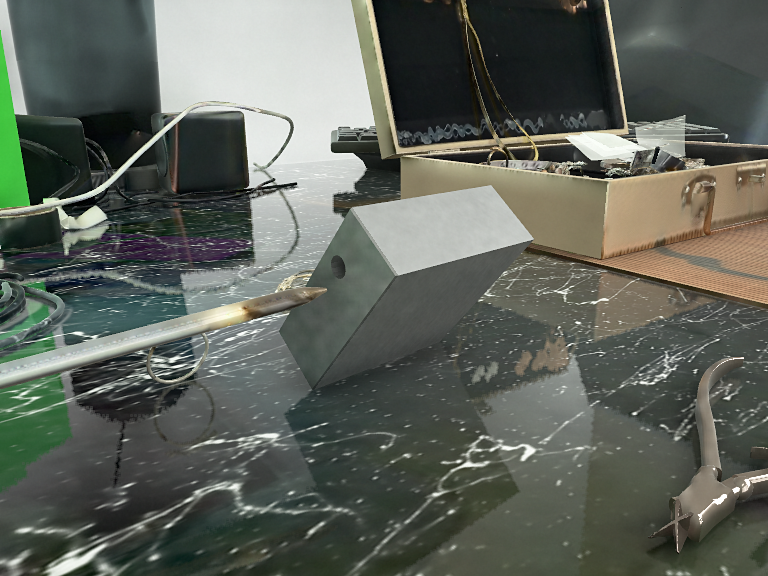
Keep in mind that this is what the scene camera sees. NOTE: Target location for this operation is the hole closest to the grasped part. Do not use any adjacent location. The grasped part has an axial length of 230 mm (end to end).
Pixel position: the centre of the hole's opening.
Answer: (338, 267)

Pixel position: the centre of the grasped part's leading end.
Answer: (326, 289)

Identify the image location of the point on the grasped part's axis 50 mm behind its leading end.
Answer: (126, 340)

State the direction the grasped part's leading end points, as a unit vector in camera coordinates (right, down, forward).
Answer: [0.85, -0.23, 0.47]

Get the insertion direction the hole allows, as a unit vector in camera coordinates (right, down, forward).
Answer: [0.74, -0.21, 0.64]

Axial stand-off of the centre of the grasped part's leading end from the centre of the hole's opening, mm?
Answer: 5.3 mm

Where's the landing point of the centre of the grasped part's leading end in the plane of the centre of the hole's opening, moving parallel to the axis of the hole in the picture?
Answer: (342, 285)

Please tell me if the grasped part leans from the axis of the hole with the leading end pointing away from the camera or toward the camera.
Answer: Toward

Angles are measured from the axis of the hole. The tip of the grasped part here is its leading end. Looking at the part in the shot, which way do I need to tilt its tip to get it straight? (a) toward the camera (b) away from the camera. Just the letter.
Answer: b
